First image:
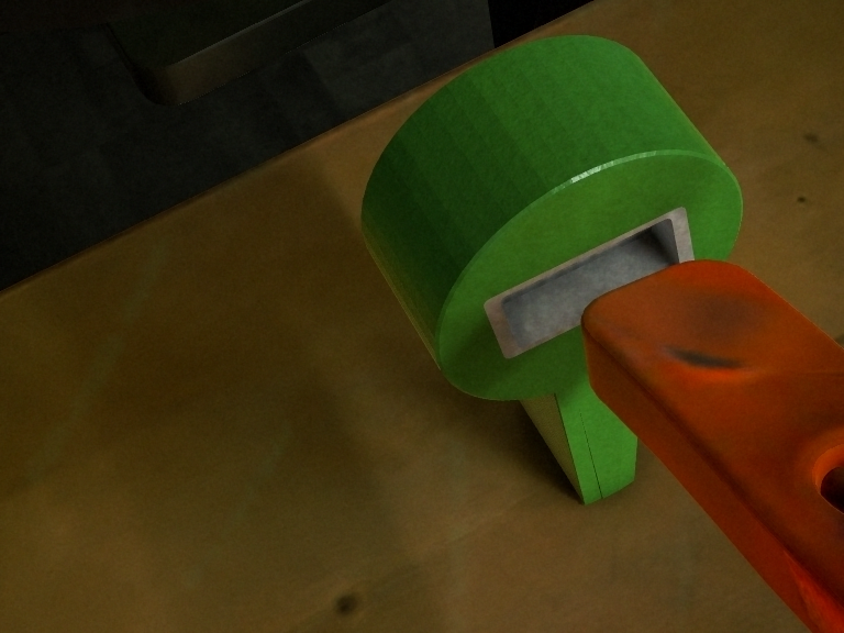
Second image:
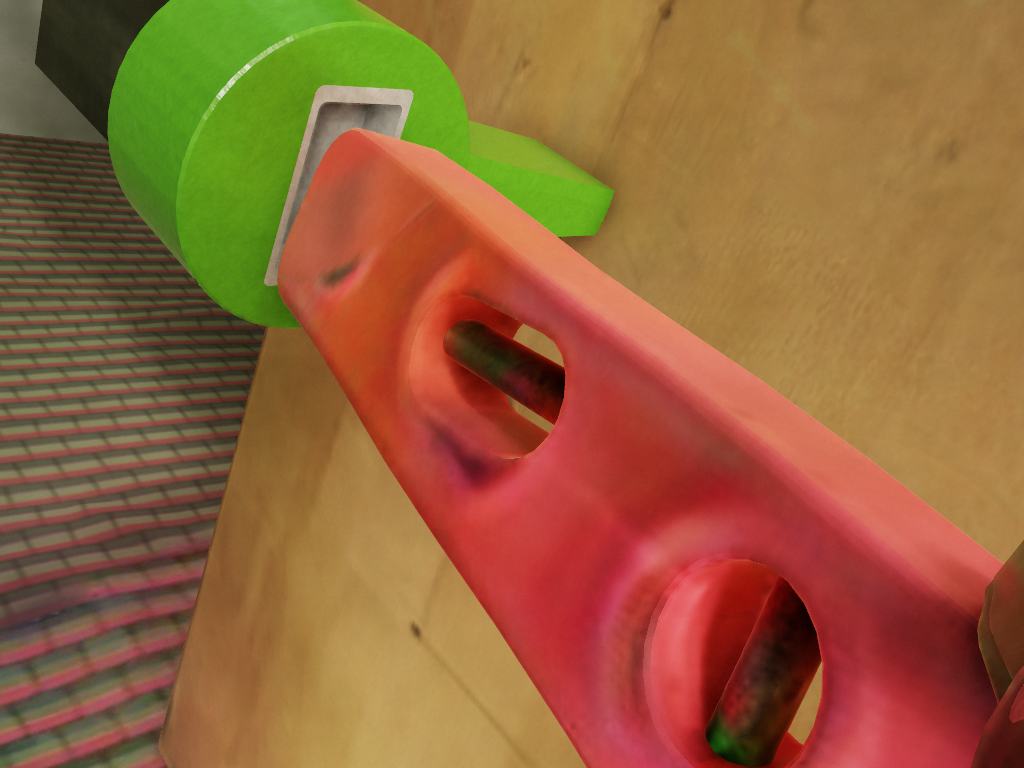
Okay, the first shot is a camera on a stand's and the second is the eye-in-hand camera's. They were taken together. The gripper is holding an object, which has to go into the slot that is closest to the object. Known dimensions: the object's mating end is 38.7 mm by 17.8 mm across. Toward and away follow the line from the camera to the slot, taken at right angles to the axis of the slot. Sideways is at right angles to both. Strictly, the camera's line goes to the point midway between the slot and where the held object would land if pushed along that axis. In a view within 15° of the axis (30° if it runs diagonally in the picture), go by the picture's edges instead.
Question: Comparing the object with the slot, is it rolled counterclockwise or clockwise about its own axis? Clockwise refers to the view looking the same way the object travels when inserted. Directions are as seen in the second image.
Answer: Clockwise

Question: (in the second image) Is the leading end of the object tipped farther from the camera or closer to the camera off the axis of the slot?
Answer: Farther

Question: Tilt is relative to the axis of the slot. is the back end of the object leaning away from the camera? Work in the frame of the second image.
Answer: no

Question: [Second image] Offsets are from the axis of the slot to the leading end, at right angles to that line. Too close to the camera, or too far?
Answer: Too close.

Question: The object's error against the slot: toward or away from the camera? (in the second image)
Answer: Toward

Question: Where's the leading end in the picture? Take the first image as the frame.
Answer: (644, 307)

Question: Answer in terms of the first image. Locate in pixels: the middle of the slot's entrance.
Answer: (593, 284)

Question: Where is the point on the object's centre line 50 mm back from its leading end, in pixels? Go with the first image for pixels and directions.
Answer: (801, 458)

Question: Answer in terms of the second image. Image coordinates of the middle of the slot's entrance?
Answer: (338, 189)

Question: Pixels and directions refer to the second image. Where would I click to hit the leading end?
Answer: (342, 207)

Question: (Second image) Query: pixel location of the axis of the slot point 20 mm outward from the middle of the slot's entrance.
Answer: (387, 231)

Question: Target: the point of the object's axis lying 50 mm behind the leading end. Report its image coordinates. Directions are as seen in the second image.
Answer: (445, 317)

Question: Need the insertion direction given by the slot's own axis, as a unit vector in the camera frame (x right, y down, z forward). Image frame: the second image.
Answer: [-0.62, -0.56, 0.56]

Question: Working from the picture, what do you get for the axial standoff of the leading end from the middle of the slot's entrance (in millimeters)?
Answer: 16.3 mm

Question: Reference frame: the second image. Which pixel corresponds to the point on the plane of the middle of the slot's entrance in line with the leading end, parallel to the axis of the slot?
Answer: (302, 173)

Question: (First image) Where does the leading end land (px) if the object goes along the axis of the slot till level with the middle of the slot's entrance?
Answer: (603, 250)

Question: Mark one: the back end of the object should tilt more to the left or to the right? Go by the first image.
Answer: left

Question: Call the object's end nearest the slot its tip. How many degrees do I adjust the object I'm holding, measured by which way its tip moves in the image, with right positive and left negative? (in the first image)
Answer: 8°

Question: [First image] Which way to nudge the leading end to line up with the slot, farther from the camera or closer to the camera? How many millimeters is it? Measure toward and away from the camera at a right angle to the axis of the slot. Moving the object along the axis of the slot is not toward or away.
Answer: Farther, 8.7 mm
